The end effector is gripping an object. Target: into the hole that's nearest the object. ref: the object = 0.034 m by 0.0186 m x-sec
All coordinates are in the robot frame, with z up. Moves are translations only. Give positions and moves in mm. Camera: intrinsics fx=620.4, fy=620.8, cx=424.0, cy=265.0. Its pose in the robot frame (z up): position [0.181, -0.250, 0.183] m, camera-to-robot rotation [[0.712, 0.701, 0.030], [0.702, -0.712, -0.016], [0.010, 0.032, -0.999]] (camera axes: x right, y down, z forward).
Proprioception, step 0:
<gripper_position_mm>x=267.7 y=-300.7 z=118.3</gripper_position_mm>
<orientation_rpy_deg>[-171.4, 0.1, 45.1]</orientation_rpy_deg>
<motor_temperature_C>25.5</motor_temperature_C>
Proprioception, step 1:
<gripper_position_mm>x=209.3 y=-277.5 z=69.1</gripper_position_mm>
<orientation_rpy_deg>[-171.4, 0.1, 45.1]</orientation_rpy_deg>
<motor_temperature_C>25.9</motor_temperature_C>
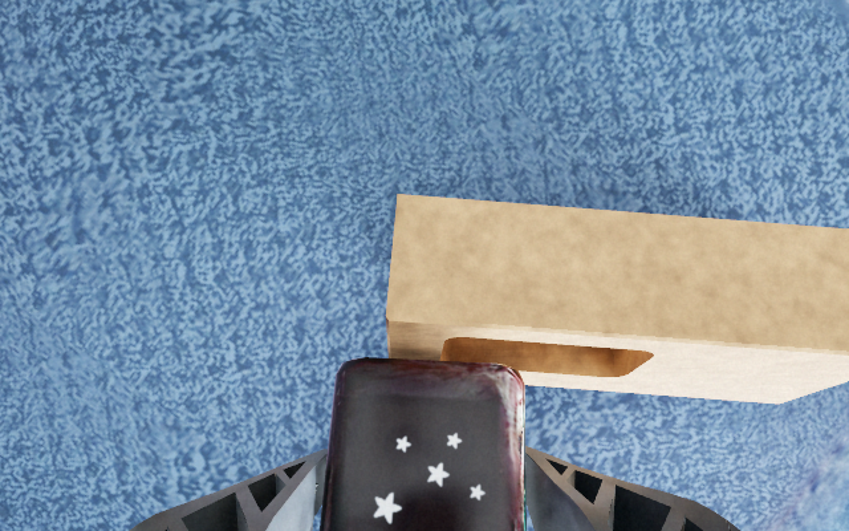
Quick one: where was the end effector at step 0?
x=267.7 y=-300.7 z=118.3
